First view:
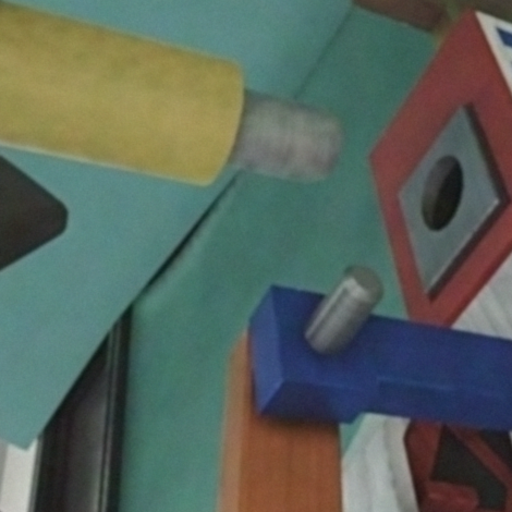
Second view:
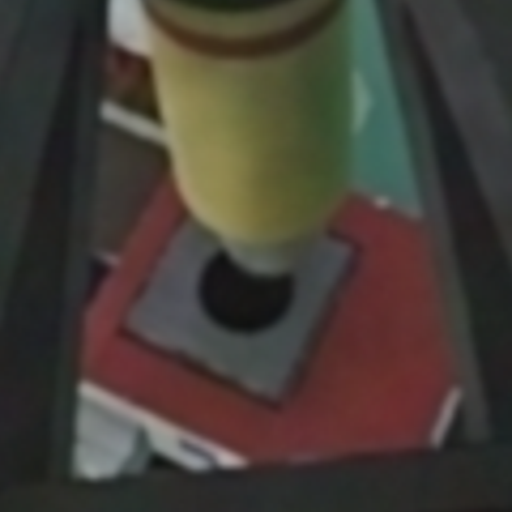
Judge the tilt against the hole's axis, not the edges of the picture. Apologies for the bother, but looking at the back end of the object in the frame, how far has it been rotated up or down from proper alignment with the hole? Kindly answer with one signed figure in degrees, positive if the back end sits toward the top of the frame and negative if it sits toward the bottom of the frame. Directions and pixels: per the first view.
-2°
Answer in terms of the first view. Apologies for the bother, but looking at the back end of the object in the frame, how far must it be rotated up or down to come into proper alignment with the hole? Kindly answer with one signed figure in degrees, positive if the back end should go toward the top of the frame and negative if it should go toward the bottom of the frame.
+2°
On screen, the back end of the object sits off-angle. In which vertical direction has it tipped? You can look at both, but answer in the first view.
Down
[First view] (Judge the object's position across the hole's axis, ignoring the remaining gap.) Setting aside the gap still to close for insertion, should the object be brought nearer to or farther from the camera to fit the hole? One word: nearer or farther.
nearer
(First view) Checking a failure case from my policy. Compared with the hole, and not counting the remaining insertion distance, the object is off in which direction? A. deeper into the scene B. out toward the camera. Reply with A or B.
A
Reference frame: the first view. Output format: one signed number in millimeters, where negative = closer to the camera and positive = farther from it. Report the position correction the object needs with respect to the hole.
-4.7
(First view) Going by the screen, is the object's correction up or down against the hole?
The correction is down on the screen.
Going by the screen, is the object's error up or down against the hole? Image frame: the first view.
The error is up on the screen.
